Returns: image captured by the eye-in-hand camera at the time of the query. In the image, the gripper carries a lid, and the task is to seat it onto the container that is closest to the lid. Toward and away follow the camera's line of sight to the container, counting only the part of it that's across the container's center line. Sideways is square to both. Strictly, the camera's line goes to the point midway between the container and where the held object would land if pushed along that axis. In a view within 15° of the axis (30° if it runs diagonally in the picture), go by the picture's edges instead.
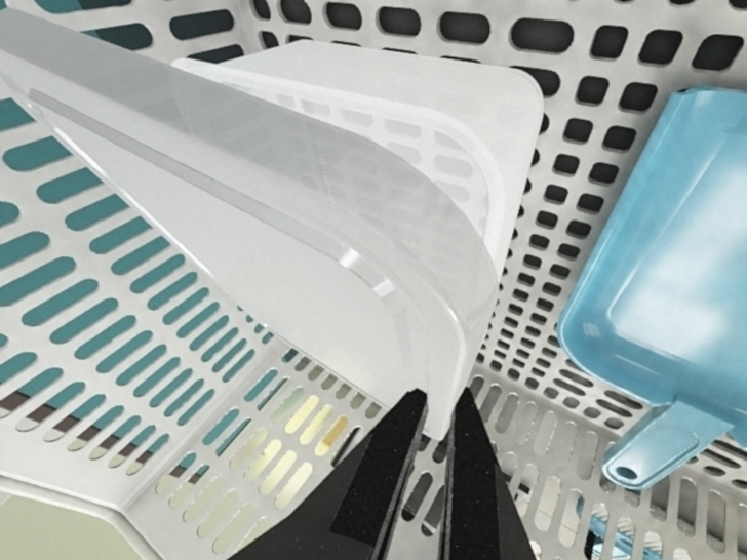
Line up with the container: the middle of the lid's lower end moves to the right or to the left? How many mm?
8.1 mm right
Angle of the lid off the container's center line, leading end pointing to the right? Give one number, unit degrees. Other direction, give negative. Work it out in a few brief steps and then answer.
Leading end at (307, 299)
10 mm back along its center line: (293, 317)
If it were straight, that would be at (292, 315)
The difference has a component of 2.1 px to the right
At about 2.37 px/mm, that's 2.1 / 2.37 = 0.9 mm
Its back end leans asin(0.9 / 10) = 5° that way, so its leading end points to the left
Answer: -5
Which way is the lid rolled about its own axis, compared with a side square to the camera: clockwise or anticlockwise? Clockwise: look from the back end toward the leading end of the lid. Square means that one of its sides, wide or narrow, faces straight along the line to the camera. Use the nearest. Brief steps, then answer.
Across its leading end, its midline runs from (195, 233) to (463, 391)
Square to the camera, that would run from (155, 182) to (435, 397)
So it's rolled about 31° anticlockwise
Answer: anticlockwise
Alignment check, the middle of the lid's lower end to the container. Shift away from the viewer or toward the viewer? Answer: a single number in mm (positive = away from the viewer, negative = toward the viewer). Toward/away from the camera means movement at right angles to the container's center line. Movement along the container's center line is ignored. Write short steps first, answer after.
Leading end at (307, 299), container at (341, 289)
Gap along the axis ≈ 22.3 mm
Pushed straight on, it lands at (339, 268)
Its miss has a component of 14.4 px toward the viewer
Scale that way ≈ 0.91 px/mm
Offset = 14.4 / 0.91 = 15.8 mm
Answer: 15.8
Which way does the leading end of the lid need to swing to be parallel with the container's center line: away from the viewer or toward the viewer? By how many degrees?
9° away
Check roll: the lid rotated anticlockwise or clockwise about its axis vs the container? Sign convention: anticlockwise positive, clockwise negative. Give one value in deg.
-5
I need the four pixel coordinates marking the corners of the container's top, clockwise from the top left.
(145, 50), (524, 127), (456, 429), (292, 333)
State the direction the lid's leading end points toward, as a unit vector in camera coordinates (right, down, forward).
[0.54, -0.76, 0.35]
